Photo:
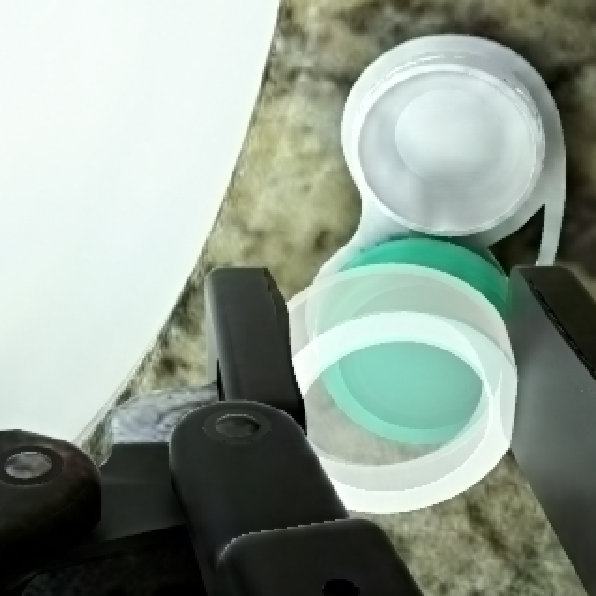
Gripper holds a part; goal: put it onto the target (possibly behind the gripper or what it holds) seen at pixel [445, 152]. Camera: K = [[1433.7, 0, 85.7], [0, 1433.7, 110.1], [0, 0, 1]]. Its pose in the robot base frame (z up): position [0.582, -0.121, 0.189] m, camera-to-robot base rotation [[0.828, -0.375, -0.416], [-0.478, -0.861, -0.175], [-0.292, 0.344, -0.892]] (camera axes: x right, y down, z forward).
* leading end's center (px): (380, 371)
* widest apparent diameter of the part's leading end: 264 px
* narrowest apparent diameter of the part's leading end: 207 px
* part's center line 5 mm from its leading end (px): (387, 397)
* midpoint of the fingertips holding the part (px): (385, 336)
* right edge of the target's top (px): (542, 171)
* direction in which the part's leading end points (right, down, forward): [0.01, -0.46, 0.89]
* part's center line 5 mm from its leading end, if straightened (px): (375, 392)
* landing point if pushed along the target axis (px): (411, 227)

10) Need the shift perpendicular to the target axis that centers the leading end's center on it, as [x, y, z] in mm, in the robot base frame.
[9.5, 9.0, 0.0]

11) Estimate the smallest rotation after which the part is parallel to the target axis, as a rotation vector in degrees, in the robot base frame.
[-14, -11, 0]

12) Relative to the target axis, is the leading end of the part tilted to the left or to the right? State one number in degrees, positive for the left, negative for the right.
17

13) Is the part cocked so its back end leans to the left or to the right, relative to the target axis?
right

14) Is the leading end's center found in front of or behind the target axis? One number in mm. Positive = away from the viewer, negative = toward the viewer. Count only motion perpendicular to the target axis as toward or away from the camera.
12.8

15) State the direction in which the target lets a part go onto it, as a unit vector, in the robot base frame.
[0.00, 0.00, -1.00]

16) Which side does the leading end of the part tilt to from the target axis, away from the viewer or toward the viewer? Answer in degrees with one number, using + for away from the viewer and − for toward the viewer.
-5

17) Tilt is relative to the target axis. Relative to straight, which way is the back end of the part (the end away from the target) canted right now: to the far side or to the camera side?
Far side
